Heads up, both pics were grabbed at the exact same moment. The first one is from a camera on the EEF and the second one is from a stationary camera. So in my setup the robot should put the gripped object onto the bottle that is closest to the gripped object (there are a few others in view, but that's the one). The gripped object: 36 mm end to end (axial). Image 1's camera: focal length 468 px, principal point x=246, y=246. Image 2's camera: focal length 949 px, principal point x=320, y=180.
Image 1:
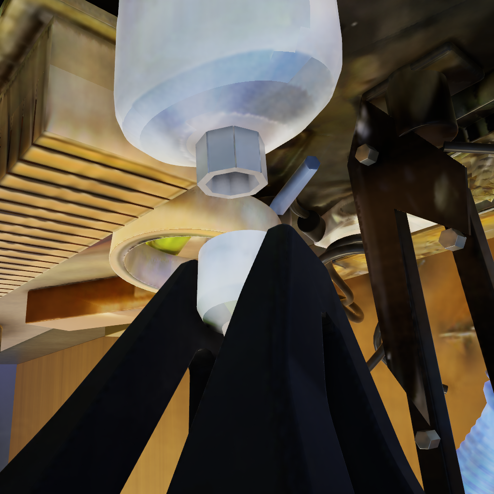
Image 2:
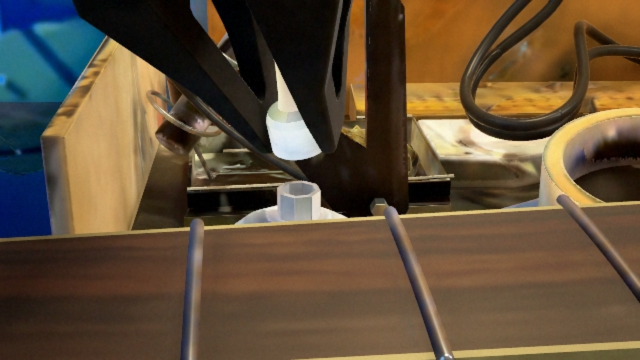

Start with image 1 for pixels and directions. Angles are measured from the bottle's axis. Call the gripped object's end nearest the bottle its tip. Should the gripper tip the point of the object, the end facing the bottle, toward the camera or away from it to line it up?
Toward the camera
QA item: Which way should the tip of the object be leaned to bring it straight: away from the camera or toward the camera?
The tip should be leaned 15° toward the camera.
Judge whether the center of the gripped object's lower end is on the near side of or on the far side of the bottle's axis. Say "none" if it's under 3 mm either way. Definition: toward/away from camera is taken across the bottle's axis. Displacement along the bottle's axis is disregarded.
none
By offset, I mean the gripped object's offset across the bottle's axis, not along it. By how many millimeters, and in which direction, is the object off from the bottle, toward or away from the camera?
2.3 mm away from the camera
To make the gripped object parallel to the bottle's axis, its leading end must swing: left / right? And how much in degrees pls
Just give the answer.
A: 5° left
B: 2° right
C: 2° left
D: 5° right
C
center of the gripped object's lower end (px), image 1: x=246, y=257
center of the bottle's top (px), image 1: x=232, y=184
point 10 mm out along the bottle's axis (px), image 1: x=235, y=238
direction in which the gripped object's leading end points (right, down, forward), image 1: [-0.03, -0.84, 0.54]
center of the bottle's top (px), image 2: x=298, y=189
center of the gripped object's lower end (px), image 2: x=300, y=143
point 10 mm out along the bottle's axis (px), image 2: x=298, y=156
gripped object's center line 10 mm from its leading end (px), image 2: x=294, y=113
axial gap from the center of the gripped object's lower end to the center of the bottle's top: 12.7 mm
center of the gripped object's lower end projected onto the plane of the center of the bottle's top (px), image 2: x=301, y=185
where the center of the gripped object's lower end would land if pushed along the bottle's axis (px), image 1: x=242, y=189
